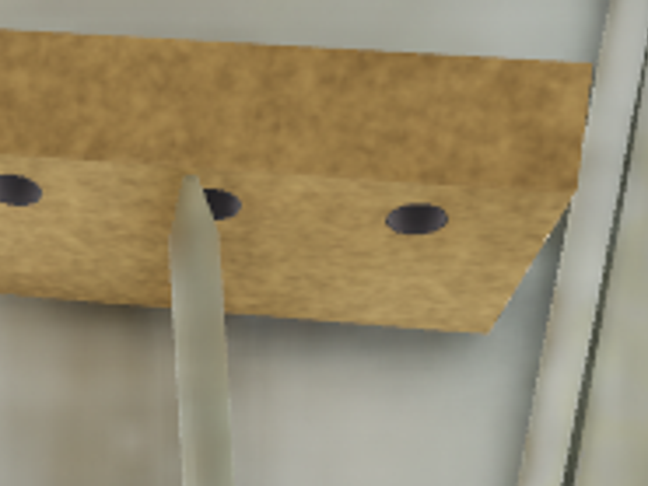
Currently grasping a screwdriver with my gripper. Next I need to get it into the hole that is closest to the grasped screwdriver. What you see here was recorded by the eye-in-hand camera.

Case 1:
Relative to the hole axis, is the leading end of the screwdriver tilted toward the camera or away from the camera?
away
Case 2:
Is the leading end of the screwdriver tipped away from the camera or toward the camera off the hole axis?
away
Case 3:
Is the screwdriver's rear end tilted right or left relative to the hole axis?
right
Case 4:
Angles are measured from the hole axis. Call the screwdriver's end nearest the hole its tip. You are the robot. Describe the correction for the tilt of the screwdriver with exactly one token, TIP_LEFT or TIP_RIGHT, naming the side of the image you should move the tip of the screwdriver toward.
TIP_RIGHT
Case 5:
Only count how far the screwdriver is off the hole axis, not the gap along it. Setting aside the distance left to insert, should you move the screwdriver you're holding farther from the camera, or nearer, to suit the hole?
Farther
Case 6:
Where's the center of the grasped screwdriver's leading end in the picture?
(190, 179)
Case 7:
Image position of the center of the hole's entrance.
(211, 204)
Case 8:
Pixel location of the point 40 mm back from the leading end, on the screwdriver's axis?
(209, 475)
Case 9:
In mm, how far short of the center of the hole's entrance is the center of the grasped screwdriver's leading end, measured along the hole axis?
1.6 mm
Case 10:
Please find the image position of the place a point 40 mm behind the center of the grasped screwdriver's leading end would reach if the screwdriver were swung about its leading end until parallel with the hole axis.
(149, 479)
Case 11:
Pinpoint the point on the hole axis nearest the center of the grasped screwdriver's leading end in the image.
(209, 216)
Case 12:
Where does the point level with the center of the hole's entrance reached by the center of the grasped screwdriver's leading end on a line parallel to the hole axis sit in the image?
(191, 167)
